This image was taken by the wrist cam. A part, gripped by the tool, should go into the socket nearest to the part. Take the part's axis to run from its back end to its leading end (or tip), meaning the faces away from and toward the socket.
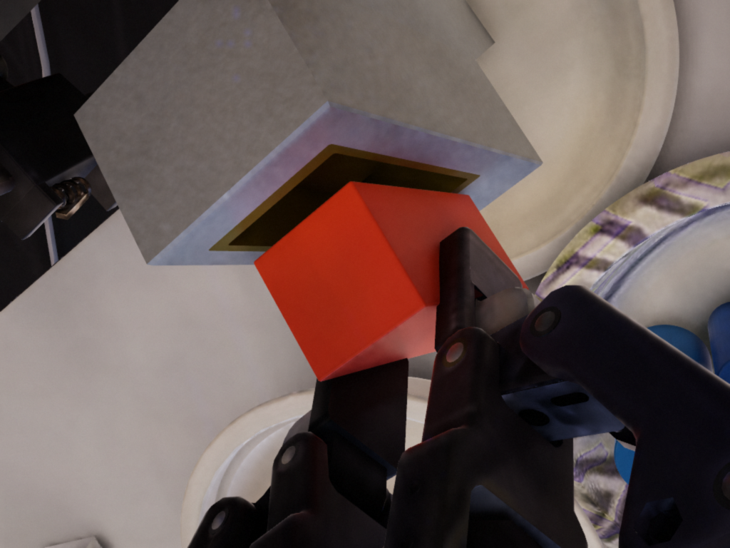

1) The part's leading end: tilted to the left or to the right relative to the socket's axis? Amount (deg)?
left, 1°

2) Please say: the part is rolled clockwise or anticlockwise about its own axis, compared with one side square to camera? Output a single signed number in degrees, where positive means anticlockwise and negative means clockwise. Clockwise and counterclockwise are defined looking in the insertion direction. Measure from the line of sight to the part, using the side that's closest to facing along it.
24

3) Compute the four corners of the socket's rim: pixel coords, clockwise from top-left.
(227, 245), (334, 152), (468, 179), (377, 248)

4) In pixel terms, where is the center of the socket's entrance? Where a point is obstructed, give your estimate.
(359, 208)

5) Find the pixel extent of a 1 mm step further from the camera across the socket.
1.5

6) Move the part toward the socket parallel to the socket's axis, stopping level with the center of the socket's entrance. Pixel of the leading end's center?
(366, 217)

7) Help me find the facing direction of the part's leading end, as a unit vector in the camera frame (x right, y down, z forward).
[-0.49, -0.84, 0.25]

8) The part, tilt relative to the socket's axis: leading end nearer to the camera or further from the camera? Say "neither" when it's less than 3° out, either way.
neither

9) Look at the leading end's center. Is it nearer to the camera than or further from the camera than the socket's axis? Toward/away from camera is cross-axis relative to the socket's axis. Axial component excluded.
further

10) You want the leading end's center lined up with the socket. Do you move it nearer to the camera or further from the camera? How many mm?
nearer, 7.4 mm

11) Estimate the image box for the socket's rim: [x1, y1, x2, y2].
[227, 152, 468, 248]

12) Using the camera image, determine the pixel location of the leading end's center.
(370, 224)

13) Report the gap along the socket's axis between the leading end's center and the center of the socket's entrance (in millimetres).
2.1 mm
